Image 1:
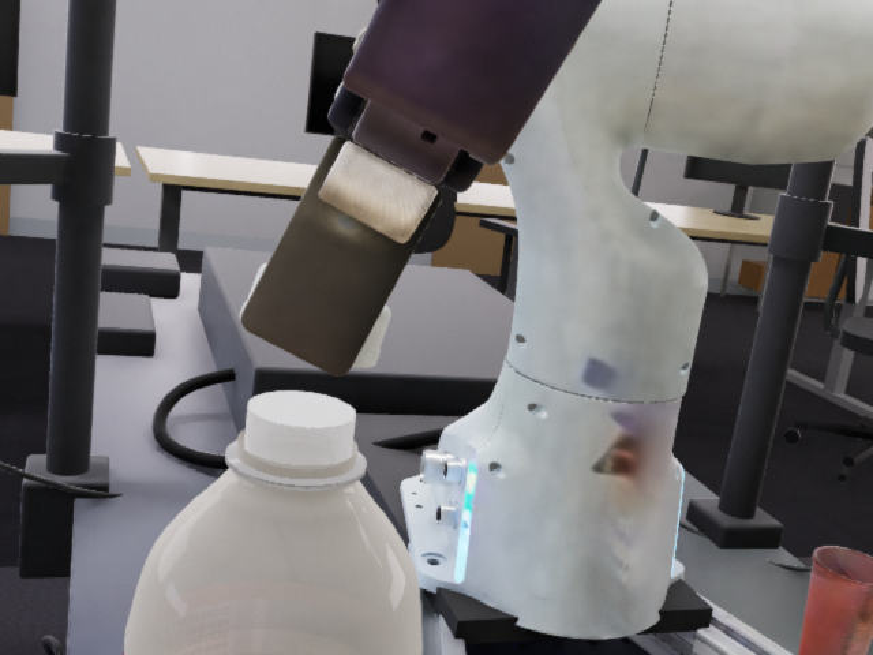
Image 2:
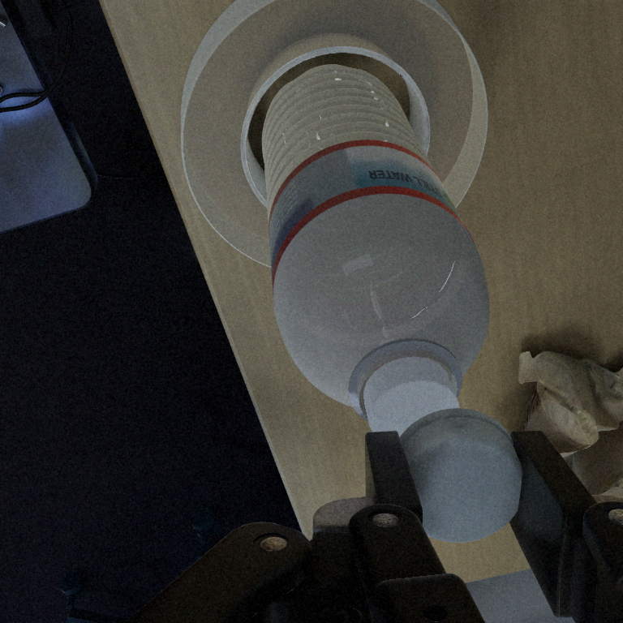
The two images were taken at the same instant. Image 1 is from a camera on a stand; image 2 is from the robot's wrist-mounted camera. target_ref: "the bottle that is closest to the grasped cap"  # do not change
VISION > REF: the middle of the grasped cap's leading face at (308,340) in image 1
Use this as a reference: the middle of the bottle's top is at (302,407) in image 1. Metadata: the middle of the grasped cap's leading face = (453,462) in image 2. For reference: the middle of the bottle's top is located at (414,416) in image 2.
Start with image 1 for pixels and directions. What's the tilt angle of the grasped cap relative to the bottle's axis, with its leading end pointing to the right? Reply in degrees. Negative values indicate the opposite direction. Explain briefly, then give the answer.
Leading end at (308,340)
10 mm back along its center line: (325,292)
If it were straight, that would be at (313,290)
The difference has a component of 12.2 px to the right
At about 5.19 px/mm, that's 12.2 / 5.19 = 2.4 mm
Its rear end leans asin(2.4 / 10) = 14° that way, so its leading end points to the left
Final answer: -14

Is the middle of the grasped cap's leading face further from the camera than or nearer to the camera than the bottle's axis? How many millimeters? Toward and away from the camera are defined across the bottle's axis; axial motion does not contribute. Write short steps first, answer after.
Image 1: leading end at (308,340), bottle at (302,407)
Image 2: leading end at (453,462), bottle at (414,416)
Let g be the gap along the axis, d the offset away from image 1's camera, and s the offset to the right in image 1
s ≈ -0.3 mm
In image 1 it looks 13.2 mm out along the axis: 0.95 g + 0.33 d = 13.2
In image 2 it looks 5.5 mm across the axis (right is positive): -0.97 d + 0.24 s = 5.5
Solving: g = 15.9 mm, d = -5.7 mm
Final answer: nearer, 5.7 mm

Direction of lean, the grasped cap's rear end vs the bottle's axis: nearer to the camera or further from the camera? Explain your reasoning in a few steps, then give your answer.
Leading end at (308,340)
10 mm back along its center line: (325,292)
If it were straight, that would be at (313,290)
The difference has a component of 0.8 px further from the camera
At about 1.1 px/mm, that's 0.8 / 1.1 = 0.7 mm
Its rear end leans asin(0.7 / 10) = 4° that way, so its leading end points nearer to the camera
Final answer: further

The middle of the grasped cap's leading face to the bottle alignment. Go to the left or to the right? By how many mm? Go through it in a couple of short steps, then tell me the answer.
Leading end at (308,340), bottle at (302,407)
Gap along the axis ≈ 15.9 mm
Pushed straight on, it lands at (299,416)
Its miss has a component of 1.4 px to the left
Scale that way ≈ 4.98 px/mm
Offset = 1.4 / 4.98 = 0.3 mm
Final answer: right, 0.3 mm
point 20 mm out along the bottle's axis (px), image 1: (312,313)
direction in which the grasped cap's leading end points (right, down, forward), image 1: [-0.36, 0.93, 0.12]
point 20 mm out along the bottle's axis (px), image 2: (432,478)
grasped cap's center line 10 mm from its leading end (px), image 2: (461,488)
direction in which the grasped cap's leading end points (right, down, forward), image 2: [0.00, -0.36, 0.93]
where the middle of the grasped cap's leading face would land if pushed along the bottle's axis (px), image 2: (437,414)
